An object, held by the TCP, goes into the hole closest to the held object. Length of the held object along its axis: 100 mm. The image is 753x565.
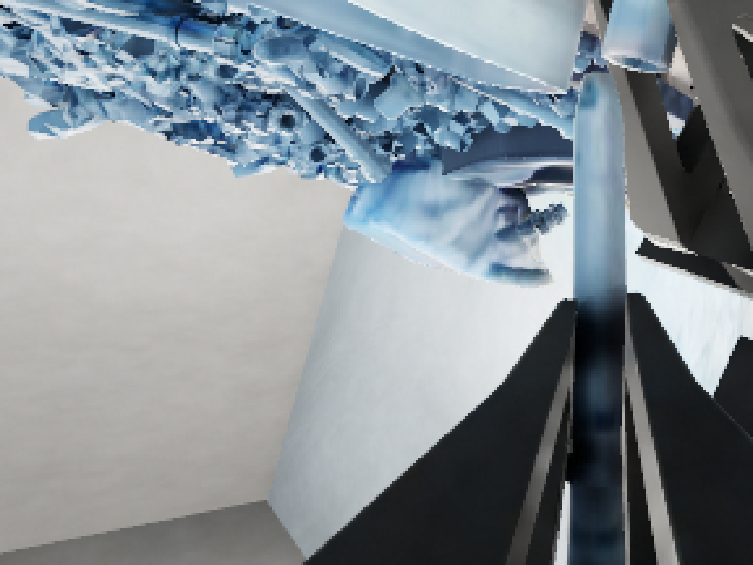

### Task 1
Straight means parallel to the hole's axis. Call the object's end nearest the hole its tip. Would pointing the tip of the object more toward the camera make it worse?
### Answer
No
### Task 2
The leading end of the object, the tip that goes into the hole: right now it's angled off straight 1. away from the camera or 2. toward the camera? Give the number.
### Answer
1
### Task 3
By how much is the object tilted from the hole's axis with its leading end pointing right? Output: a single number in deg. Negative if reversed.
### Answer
-13
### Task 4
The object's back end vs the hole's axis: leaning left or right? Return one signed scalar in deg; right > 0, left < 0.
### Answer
13
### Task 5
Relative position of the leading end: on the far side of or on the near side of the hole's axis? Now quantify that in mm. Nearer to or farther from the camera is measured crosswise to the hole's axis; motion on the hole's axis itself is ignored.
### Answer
Can't tell exactly from this view: probably between 8.0 mm to the near side and 3.0 mm to the far side. I'd look again from closer, or from another side.
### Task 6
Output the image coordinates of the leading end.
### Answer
(598, 77)
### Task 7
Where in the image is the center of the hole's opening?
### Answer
(635, 63)
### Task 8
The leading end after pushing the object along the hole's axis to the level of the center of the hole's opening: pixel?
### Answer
(603, 55)
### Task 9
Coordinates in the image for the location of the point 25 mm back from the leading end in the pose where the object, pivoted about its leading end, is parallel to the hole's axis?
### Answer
(570, 192)
